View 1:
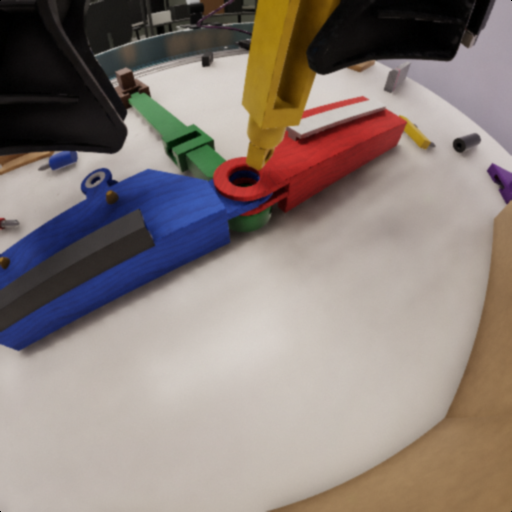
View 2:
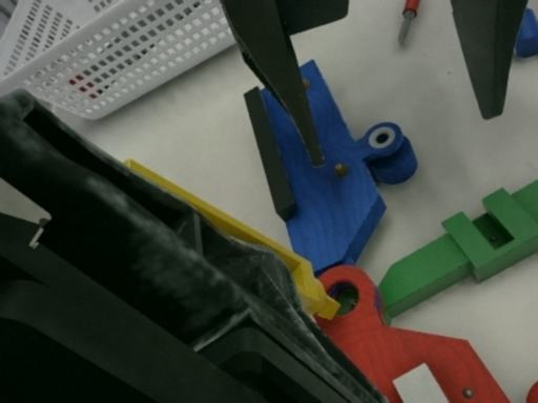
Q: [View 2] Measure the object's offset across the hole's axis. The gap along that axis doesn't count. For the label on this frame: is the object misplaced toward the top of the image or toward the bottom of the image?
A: Bottom

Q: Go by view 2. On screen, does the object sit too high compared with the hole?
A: No

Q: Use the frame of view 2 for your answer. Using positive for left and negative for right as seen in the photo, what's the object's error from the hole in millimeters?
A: +3.7 mm

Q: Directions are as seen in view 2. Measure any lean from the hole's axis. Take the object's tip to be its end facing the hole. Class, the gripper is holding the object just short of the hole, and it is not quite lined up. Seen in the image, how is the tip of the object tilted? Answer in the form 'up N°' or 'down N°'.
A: up 6°

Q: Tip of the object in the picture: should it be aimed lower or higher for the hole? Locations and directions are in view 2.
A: lower

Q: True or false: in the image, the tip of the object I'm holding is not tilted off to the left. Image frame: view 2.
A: True

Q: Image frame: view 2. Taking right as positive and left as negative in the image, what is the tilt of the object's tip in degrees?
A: 6°

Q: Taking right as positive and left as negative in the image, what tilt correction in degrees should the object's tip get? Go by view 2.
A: -6°
